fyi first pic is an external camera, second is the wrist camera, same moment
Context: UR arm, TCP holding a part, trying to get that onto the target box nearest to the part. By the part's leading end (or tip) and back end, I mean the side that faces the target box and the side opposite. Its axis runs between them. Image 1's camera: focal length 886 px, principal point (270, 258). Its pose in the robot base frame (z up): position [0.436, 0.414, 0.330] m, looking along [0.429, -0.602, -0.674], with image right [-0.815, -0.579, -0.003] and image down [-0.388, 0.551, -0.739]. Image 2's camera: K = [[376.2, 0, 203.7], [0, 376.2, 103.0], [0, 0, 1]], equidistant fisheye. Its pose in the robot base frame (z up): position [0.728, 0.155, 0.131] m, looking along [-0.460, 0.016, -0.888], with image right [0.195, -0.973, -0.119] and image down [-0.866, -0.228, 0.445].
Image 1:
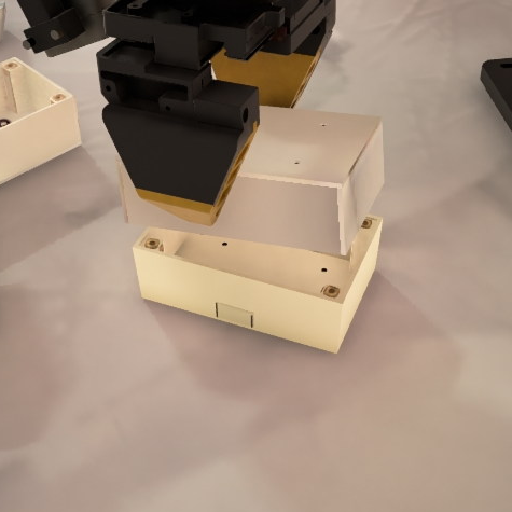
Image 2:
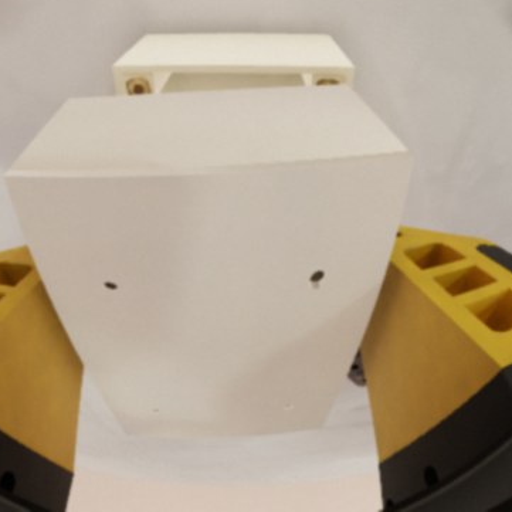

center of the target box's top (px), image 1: (259, 232)
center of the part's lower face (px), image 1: (256, 202)
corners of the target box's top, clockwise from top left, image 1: (190, 170), (383, 217), (342, 304), (131, 247)
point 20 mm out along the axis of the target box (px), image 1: (259, 201)
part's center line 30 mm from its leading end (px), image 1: (252, 147)
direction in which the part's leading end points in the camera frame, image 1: [0.07, 0.83, 0.56]
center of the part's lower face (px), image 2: (216, 266)
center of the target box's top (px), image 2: (232, 217)
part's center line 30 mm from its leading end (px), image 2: (218, 348)
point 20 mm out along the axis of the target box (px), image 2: (228, 261)
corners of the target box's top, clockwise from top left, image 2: (111, 65), (355, 66), (308, 305), (156, 298)
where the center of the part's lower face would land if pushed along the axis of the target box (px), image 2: (222, 217)
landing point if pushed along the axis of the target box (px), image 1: (257, 236)

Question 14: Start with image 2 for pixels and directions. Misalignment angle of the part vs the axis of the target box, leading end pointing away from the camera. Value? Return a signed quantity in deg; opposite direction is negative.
7

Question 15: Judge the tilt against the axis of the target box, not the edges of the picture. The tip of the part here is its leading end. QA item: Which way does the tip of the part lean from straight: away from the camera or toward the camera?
The tip leans 7° away from the camera.

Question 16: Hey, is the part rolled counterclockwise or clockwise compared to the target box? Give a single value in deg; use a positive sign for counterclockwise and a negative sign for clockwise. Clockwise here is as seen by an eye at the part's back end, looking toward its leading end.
1

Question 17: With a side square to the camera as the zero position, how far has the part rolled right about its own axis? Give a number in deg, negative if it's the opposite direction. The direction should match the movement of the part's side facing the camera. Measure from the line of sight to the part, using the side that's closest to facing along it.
-1

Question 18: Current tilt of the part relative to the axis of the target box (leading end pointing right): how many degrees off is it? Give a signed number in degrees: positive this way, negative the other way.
-6
